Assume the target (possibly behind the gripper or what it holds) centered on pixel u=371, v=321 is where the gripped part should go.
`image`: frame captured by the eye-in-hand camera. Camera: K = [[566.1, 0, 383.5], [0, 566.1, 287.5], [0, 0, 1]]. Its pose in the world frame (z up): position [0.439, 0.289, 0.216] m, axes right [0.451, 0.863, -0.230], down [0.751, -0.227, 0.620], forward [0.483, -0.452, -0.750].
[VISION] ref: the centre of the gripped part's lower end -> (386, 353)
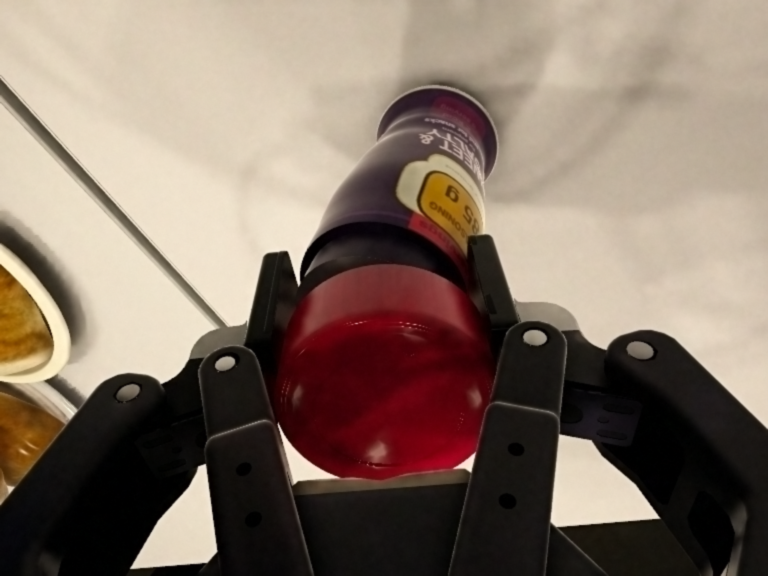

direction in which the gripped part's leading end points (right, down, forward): [-0.01, -0.50, 0.86]
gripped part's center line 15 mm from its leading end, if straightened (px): (371, 399)
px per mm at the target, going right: 3.8
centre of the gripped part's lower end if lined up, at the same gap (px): (361, 347)
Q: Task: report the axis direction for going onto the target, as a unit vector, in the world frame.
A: [0.00, 0.00, -1.00]
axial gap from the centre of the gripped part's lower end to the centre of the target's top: 9.6 mm
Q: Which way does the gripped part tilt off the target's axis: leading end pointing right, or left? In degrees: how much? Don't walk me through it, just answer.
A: 11.1 deg left
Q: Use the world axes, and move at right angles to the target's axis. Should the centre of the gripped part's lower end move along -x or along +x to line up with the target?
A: -x
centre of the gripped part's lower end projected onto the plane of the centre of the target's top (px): (394, 327)
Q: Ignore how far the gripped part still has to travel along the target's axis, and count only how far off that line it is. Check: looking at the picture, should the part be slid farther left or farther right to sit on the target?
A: Farther left
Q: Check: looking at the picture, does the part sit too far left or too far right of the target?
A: Too far right
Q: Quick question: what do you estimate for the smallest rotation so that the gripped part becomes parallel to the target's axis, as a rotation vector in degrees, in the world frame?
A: [17, 2, 0]
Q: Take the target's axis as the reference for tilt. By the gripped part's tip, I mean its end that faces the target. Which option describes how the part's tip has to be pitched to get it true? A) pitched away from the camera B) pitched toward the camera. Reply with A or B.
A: B
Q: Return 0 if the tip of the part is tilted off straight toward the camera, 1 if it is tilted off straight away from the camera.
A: 1
